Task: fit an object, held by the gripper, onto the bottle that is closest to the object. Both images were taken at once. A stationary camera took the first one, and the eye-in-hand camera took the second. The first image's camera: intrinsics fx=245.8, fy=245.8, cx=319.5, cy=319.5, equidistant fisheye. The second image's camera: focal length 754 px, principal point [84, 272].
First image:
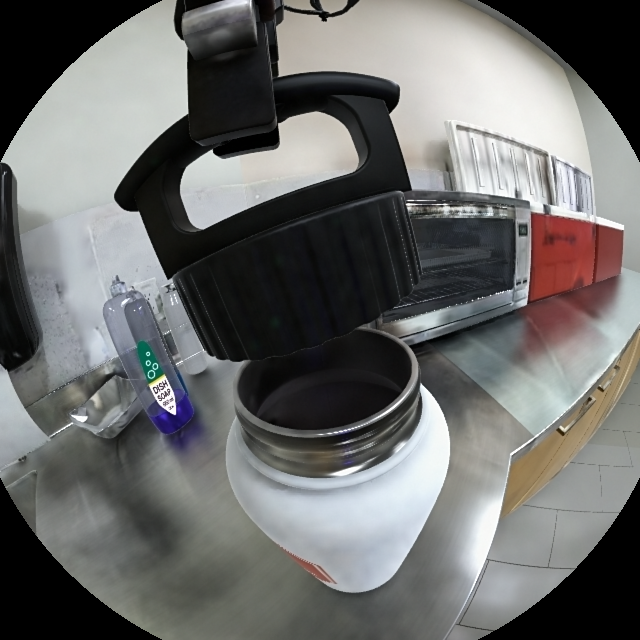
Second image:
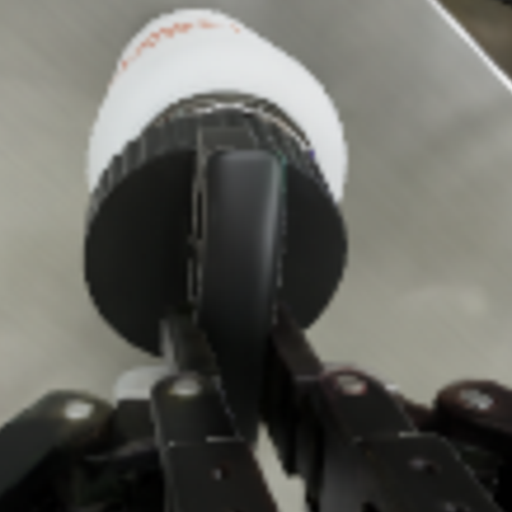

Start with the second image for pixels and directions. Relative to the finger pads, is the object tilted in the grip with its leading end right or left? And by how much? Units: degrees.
right, 3°
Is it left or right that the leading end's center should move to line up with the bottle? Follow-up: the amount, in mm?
right, 6 mm
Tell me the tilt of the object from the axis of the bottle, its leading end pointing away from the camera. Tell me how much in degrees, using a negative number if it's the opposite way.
-10
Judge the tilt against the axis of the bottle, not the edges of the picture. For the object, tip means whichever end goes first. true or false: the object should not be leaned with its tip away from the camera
false
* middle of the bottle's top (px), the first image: [322, 363]
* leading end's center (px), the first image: [307, 293]
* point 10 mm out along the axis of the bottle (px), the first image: [317, 335]
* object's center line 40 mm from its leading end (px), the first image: [261, 168]
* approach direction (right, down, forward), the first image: [0.15, 0.92, 0.36]
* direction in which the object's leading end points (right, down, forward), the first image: [0.32, 0.86, 0.39]
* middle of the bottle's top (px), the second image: [222, 202]
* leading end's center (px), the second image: [206, 227]
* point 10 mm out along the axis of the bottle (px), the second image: [224, 212]
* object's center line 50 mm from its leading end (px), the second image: [225, 333]
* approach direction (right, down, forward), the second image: [0.09, -0.37, 0.92]
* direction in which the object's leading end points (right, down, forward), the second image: [0.05, -0.53, 0.85]
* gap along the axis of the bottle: 22 mm
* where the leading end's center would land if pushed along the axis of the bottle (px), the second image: [202, 205]
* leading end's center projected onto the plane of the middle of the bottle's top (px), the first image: [317, 355]
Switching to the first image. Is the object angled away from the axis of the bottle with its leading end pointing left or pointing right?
right
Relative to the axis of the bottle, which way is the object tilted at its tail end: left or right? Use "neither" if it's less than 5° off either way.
left
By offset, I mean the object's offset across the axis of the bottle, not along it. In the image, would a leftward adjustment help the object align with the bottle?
No
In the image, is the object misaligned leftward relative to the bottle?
Yes
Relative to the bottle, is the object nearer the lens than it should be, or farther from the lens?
Farther
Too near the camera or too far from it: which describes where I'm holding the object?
Too far from it.
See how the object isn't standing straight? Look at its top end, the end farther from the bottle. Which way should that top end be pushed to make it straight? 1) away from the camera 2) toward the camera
1
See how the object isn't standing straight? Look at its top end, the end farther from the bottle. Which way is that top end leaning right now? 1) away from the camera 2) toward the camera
2
